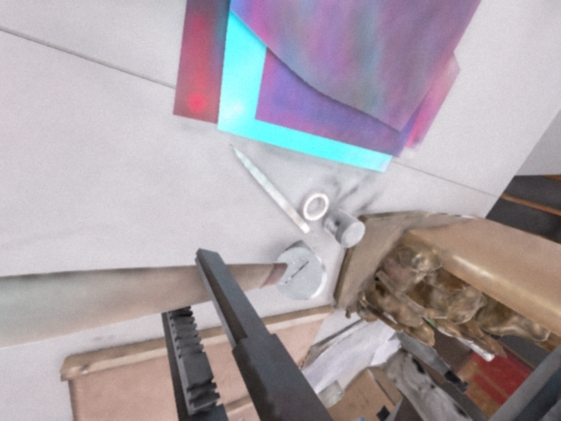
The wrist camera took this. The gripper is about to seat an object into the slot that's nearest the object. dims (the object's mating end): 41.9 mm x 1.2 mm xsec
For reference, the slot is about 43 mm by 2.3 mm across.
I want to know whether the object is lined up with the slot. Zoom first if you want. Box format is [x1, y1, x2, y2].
[200, 200, 330, 330]
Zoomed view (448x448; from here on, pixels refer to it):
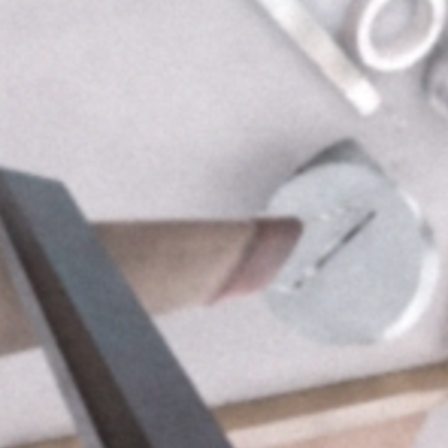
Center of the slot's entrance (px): [334, 250]
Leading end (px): [329, 246]
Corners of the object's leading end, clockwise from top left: [360, 201], [362, 202], [298, 291], [296, 289]
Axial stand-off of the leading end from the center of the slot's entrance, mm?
Can't tell exactly at this size: probably 0 to 28 mm. A closer look would settle it.
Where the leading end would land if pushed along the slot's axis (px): [343, 251]
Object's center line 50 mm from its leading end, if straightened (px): [282, 231]
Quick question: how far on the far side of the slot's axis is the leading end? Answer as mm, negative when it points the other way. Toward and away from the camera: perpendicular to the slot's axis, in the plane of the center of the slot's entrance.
-3.4
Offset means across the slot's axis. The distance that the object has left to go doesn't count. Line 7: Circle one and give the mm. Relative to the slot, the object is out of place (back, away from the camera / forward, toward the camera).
Forward, toward the camera, 3.4 mm
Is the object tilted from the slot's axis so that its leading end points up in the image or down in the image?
Up
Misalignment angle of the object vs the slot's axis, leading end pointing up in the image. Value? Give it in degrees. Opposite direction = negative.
9
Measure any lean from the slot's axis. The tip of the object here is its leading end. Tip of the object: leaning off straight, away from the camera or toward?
Toward
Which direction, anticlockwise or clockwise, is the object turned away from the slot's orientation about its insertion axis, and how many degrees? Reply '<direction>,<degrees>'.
anticlockwise,8
